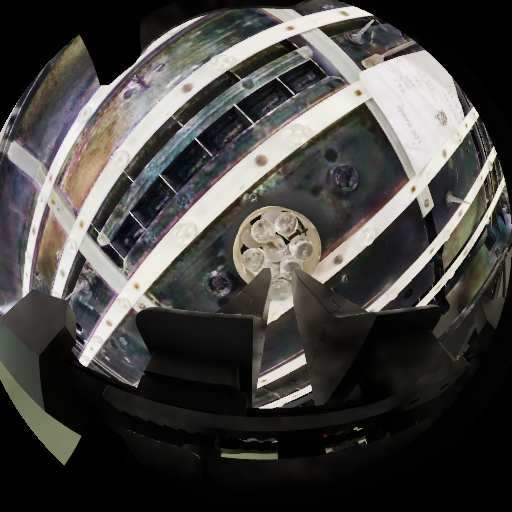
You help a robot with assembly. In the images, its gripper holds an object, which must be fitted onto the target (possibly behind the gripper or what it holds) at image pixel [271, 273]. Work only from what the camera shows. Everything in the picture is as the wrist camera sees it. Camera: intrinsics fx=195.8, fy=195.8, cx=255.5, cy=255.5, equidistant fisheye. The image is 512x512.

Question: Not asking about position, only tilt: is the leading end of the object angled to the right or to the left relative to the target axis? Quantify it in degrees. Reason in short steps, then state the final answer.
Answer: Leading end at x=279, y=289
10 mm back along its center line: x=281, y=299
If it were straight, that would be at x=282, y=298
The difference has a component of 1.5 px to the left
At about 1.78 px/mm, that's 1.5 / 1.78 = 0.8 mm
Its back end leans asin(0.8 / 10) = 5° that way, so its leading end points to the right
=> Right, 5 deg
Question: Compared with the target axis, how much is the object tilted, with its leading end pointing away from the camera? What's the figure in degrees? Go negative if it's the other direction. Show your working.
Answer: If it were straight, the object would be seen about 32° from end-on
It's seen about 35° from end-on
Its back end leans 35 - 32 = 3° further from the camera, so its leading end points nearer to the camera
=> -3
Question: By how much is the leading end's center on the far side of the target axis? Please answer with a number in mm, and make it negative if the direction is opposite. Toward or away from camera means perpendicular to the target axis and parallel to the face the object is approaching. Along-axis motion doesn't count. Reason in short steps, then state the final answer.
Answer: Leading end at x=279, y=289, target at x=271, y=273
Gap along the axis ≈ 17.5 mm
Pushed straight on, it lands at x=275, y=276
Its miss has a component of 4.9 px further from the camera
Scale that way ≈ 1.3 px/mm
Offset = 4.9 / 1.3 = 3.8 mm
=> 3.8
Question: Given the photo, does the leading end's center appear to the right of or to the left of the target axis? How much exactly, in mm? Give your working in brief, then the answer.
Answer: Leading end at x=279, y=289, target at x=271, y=273
Gap along the axis ≈ 17.5 mm
Pushed straight on, it lands at x=275, y=276
Its miss has a component of 3.2 px to the right
Scale that way ≈ 1.47 px/mm
Offset = 3.2 / 1.47 = 2.2 mm
=> Right, 2.2 mm
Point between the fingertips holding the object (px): x=279, y=276
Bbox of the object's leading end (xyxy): [266, 278, 292, 300]
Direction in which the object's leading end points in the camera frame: [0.02, -0.41, 0.91]
